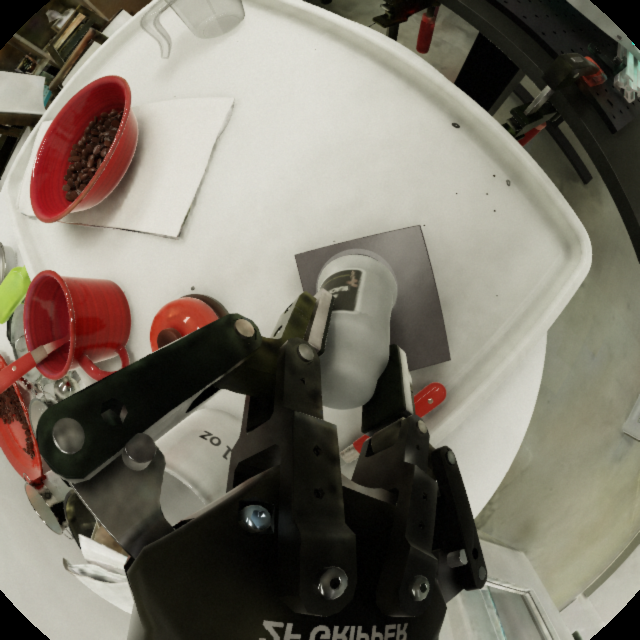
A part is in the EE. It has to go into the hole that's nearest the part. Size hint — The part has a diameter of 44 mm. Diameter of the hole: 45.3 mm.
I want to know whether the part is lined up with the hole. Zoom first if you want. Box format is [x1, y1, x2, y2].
[160, 180, 480, 500]
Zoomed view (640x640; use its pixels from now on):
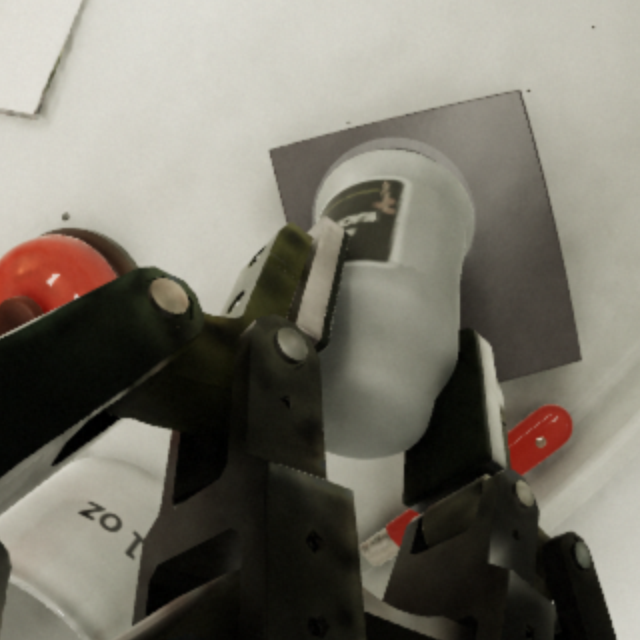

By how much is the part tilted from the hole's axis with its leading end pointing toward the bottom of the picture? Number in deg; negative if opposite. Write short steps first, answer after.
Leading end at (394, 218)
50 mm back along its center line: (368, 348)
If it were straight, that would be at (404, 212)
The difference has a component of 140.6 px toward the bottom of the picture
At about 4.97 px/mm, that's 140.6 / 4.97 = 28.3 mm
Its tail end leans asin(28.3 / 50) = 34° that way, so its leading end points toward the top of the picture
=> -34

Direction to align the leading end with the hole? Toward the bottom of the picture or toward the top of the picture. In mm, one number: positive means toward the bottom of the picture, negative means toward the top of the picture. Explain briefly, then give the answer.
Leading end at (394, 218), hole at (394, 219)
Gap along the axis ≈ 20.6 mm
Pushed straight in, it lands at (392, 220)
Its miss has a component of 1.4 px toward the bottom of the picture
Scale that way ≈ 3.18 px/mm
Offset = 1.4 / 3.18 = 0.4 mm
=> -0.4
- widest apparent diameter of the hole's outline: 144 px
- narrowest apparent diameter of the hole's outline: 142 px
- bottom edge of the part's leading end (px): (399, 280)
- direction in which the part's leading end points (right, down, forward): [0.21, -0.63, 0.75]
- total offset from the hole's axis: 0.8 mm
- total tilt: 36 degrees
